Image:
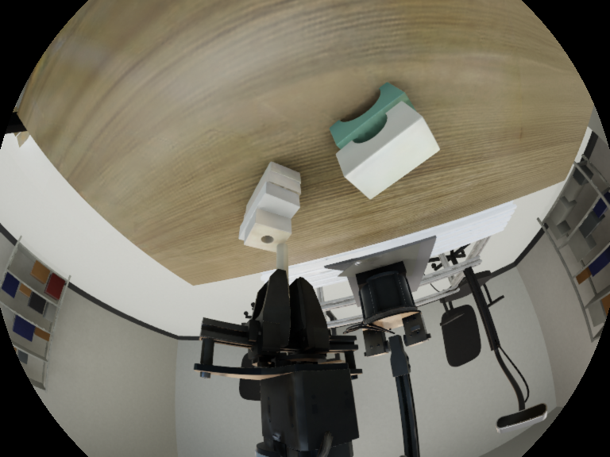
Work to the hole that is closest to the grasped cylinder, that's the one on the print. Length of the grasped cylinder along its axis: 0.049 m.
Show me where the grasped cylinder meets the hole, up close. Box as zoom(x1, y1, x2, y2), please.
zoom(220, 190, 320, 290)
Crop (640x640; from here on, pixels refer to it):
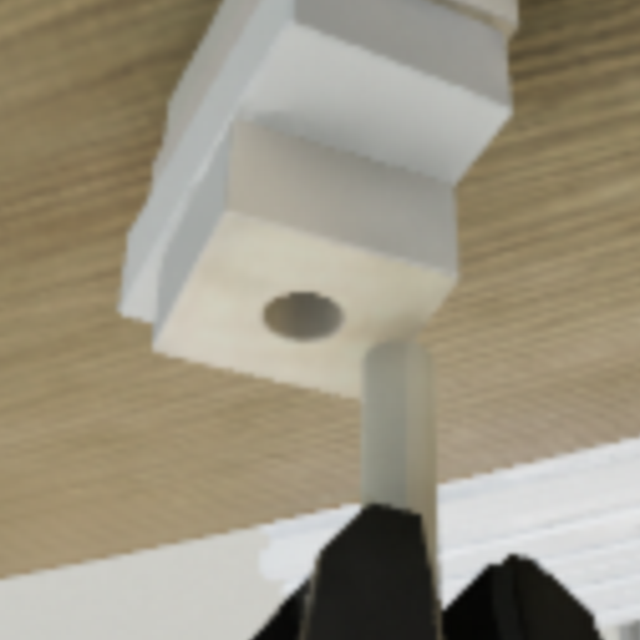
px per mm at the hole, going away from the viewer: 4.9
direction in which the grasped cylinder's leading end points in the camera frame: [-0.07, -0.72, 0.69]
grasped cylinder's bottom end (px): [398, 362]
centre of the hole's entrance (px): [303, 318]
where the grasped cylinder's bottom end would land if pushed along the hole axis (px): [397, 336]
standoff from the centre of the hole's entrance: 4 mm

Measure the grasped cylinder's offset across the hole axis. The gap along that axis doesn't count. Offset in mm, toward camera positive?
-4 mm

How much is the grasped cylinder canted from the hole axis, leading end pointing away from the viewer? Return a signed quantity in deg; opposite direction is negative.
+4

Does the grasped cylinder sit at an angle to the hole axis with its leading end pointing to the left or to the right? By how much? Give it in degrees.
1 degree right
